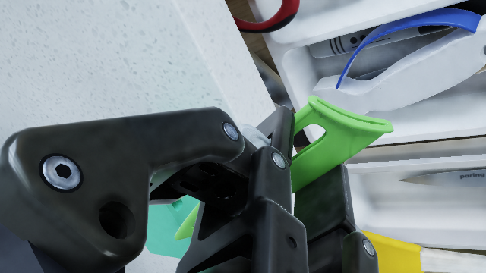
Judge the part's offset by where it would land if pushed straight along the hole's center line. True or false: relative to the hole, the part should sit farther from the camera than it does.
True

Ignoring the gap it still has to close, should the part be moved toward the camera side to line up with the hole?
No

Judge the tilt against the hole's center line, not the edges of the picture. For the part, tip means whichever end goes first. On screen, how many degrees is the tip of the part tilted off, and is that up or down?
30°, down

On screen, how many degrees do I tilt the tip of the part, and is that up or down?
30°, up

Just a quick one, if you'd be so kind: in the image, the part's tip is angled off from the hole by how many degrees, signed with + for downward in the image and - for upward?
+30°

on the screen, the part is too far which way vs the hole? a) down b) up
a
